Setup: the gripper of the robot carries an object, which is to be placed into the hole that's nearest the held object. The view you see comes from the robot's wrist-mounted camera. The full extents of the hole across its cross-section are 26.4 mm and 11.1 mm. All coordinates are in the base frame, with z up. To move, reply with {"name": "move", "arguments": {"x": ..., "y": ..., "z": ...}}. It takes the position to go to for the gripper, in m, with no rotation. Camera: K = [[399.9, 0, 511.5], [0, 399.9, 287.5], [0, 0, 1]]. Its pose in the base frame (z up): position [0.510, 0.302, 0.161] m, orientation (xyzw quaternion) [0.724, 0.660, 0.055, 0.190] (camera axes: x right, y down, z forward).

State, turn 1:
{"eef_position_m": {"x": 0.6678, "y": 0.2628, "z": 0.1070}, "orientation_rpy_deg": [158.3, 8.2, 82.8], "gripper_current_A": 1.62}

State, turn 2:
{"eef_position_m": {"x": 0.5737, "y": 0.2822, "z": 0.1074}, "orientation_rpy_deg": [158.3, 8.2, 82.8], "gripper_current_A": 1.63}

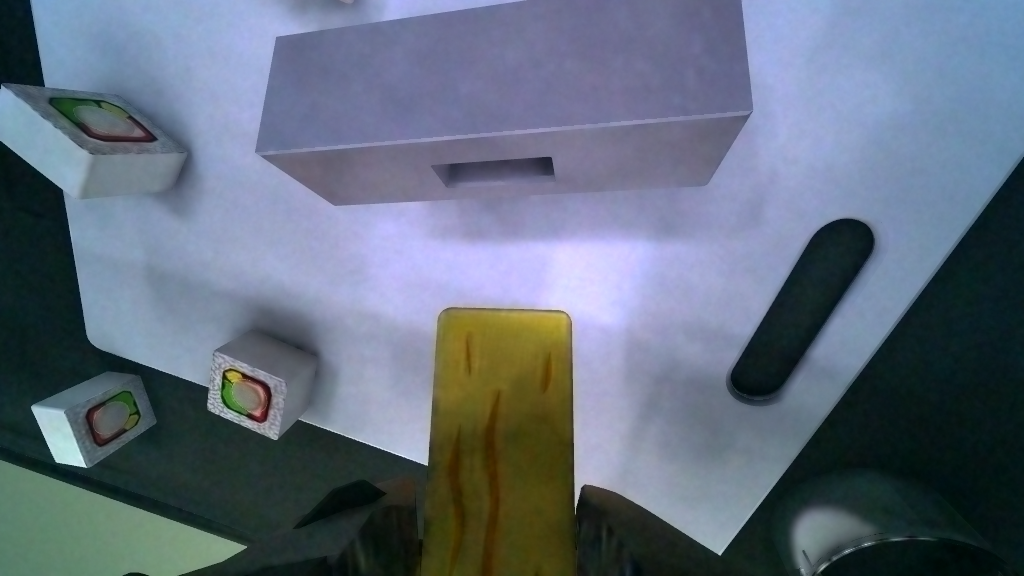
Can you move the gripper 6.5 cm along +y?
{"name": "move", "arguments": {"x": 0.5737, "y": 0.3472, "z": 0.1074}}
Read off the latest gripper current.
1.63 A
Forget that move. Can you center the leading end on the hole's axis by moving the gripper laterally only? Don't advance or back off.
{"name": "move", "arguments": {"x": 0.5741, "y": 0.2786, "z": 0.1065}}
